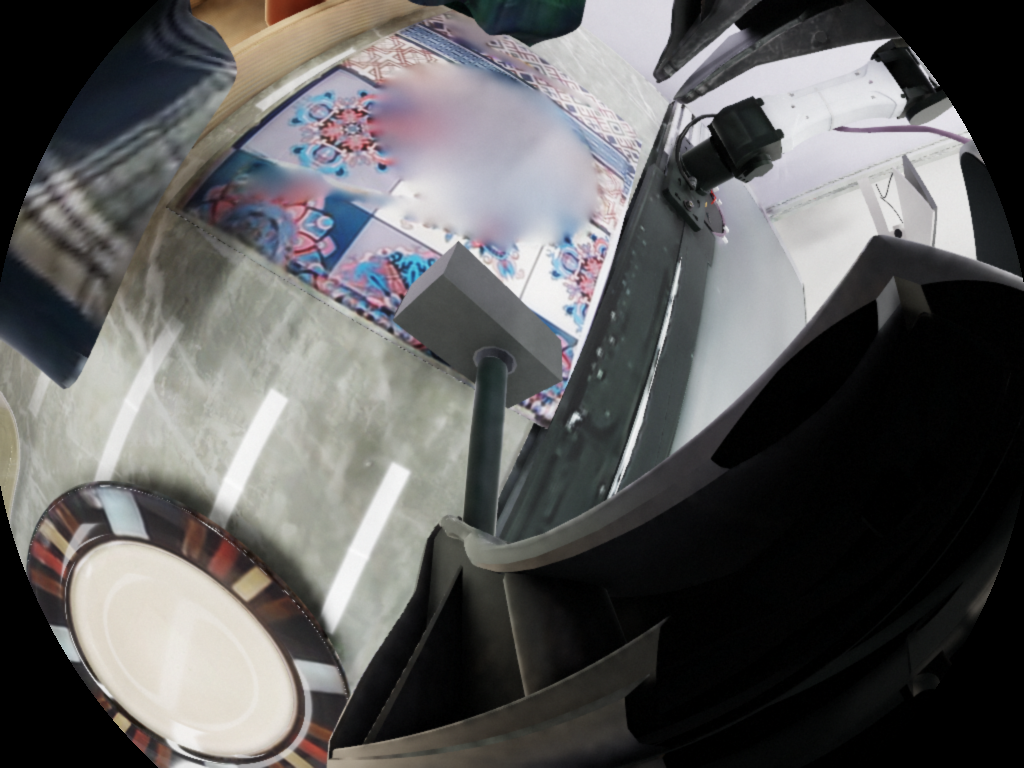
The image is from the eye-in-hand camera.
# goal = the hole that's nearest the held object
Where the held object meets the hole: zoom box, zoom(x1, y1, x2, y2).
zoom(430, 300, 580, 450)
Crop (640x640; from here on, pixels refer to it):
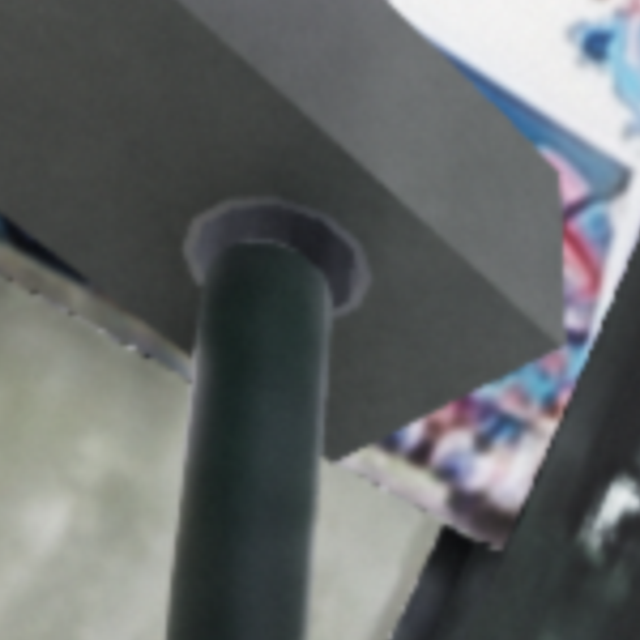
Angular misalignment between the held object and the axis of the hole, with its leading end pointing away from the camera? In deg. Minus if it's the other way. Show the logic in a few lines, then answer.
If it were straight, the held object would be seen about 45° from end-on
It's seen about 37° from end-on
Its back end leans 45 - 37 = 8° towards the camera, so its leading end points away from the camera
Answer: 8
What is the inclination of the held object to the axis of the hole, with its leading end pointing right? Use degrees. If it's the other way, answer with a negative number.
-2
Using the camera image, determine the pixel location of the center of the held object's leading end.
(270, 269)
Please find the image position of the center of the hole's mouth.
(277, 264)
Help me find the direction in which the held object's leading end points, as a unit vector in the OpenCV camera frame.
[0.02, -0.65, 0.76]
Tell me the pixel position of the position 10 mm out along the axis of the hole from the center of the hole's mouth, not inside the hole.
(266, 334)
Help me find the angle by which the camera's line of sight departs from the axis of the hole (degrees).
45°
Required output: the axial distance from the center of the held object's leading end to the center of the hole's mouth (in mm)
1.4 mm
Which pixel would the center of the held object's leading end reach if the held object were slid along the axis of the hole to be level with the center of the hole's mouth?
(271, 259)
